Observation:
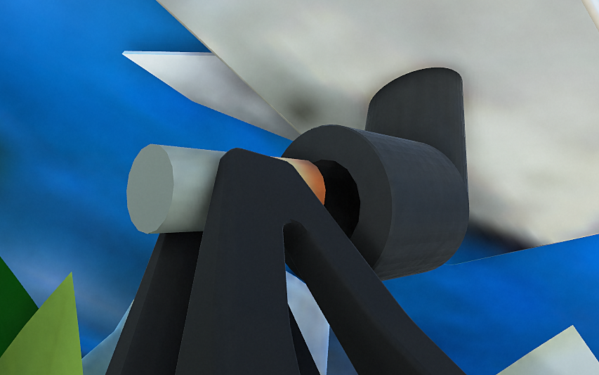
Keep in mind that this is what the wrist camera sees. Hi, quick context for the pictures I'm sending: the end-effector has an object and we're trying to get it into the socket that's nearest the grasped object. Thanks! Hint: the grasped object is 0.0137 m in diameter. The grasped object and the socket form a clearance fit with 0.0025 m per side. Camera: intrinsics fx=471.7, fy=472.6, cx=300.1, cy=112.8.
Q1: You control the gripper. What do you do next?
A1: Shift the object 2.4 mm down in the image and 3.5 mm closer to the camera. Then slide it straight in.
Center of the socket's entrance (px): (323, 204)
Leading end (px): (300, 192)
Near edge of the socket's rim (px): (360, 205)
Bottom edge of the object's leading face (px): (299, 226)
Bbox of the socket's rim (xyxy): [291, 159, 359, 250]
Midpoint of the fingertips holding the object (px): (230, 179)
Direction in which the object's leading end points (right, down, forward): [0.67, 0.14, 0.73]
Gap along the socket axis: 3.6 mm
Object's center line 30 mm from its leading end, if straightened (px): (178, 187)
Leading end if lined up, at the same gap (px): (312, 204)
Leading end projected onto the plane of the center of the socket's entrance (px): (311, 192)
